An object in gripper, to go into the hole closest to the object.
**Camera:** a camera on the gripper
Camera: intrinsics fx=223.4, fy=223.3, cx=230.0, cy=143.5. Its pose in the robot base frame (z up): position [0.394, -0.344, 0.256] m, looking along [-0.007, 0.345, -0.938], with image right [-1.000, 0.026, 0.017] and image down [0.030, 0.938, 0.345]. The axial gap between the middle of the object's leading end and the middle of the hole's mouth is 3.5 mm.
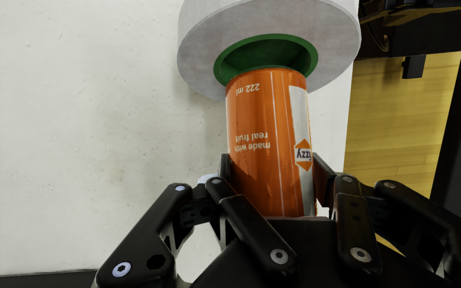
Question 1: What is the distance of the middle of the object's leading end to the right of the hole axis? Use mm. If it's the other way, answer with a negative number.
0
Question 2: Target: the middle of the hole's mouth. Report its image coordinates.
(264, 70)
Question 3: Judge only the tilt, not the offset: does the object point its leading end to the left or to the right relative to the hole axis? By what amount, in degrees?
0.8° right
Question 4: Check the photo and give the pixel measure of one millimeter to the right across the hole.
1.4
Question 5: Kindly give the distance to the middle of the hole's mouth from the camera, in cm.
16.8 cm
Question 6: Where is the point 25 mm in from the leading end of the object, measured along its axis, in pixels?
(266, 112)
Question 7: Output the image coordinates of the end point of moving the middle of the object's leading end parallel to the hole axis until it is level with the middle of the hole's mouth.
(263, 75)
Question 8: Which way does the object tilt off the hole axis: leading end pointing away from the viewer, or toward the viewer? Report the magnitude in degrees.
7.5° toward
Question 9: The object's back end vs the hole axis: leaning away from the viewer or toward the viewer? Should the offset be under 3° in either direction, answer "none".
Away
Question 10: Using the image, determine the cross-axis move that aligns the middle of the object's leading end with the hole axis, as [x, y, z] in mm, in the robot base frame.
[0.7, -3.6, 5.2]
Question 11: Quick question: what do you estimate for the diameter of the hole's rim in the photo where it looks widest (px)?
92
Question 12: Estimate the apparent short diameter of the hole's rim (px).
51
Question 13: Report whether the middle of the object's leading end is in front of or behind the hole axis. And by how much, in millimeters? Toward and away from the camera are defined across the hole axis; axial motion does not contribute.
6 mm behind
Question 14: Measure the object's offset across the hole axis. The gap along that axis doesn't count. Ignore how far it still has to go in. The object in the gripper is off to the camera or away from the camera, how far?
Away from the camera, 6 mm.
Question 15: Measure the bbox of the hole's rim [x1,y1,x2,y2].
[219, 39, 311, 91]
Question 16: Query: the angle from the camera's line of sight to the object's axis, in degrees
67.9
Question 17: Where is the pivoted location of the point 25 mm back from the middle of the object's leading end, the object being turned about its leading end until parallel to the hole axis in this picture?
(266, 111)
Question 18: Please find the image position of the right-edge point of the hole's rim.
(310, 64)
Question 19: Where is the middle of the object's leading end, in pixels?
(264, 79)
